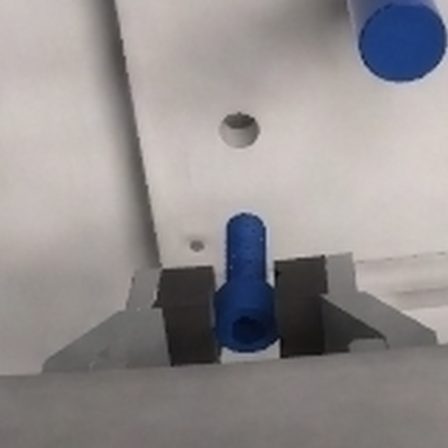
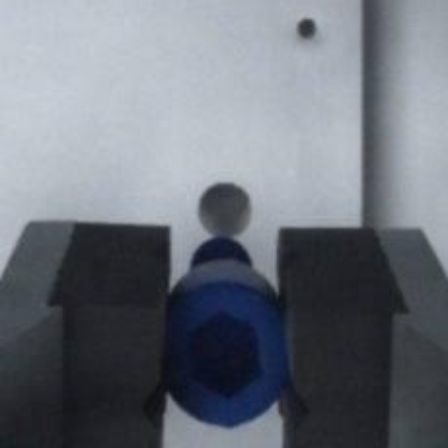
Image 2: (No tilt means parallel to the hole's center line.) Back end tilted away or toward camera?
toward

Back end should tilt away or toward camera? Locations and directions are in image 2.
away

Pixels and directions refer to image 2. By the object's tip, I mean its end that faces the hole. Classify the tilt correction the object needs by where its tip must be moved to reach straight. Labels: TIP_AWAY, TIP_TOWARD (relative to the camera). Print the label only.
TIP_TOWARD

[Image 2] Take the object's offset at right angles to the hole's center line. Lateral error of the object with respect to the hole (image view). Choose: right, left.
Left

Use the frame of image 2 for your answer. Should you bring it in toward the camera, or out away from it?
Out away from it

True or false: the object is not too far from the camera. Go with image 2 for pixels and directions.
True
